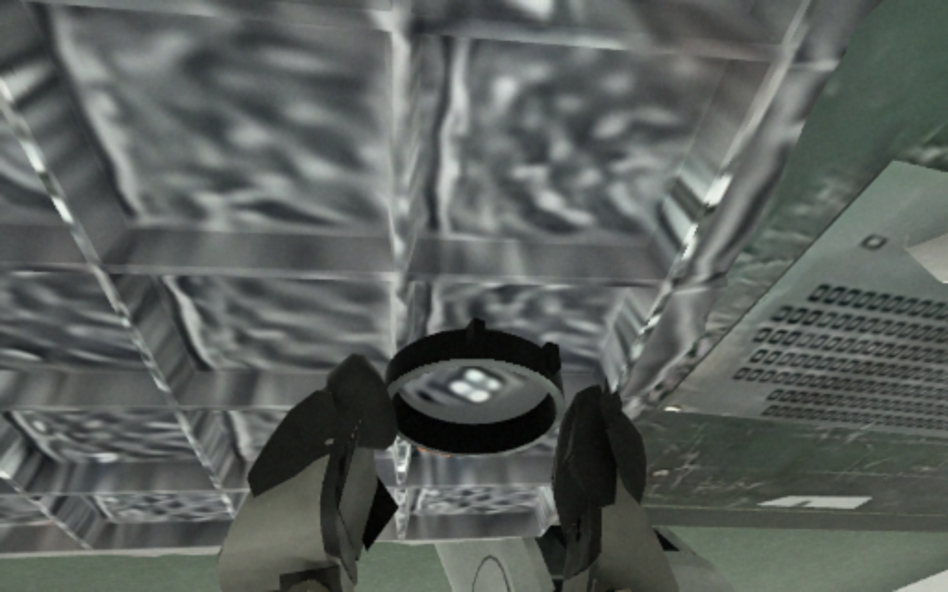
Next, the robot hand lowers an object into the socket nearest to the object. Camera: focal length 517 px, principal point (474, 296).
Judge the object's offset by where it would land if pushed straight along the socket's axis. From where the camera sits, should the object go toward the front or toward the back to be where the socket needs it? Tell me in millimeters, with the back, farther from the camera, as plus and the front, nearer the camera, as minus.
+5.9 mm
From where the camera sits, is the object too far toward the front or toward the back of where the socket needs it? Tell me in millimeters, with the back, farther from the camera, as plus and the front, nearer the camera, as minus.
-5.9 mm
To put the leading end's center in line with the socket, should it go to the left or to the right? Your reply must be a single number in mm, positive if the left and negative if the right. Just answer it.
-14.0
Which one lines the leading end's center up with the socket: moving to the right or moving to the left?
Right
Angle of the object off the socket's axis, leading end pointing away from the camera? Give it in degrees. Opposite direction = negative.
-0.5
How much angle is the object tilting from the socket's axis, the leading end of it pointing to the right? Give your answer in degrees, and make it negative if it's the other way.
4.1
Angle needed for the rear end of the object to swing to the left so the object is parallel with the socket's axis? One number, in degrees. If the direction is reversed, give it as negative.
-4.1
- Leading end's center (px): (473, 376)
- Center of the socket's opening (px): (520, 352)
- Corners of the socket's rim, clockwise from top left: (407, 280), (661, 287), (603, 404), (405, 404)
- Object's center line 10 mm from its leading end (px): (472, 408)
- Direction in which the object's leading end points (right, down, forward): [0.01, -0.72, 0.69]
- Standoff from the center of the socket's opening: 10.8 mm
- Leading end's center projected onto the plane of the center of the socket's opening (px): (470, 345)
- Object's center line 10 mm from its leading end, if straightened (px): (475, 408)
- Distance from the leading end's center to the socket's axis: 15.2 mm
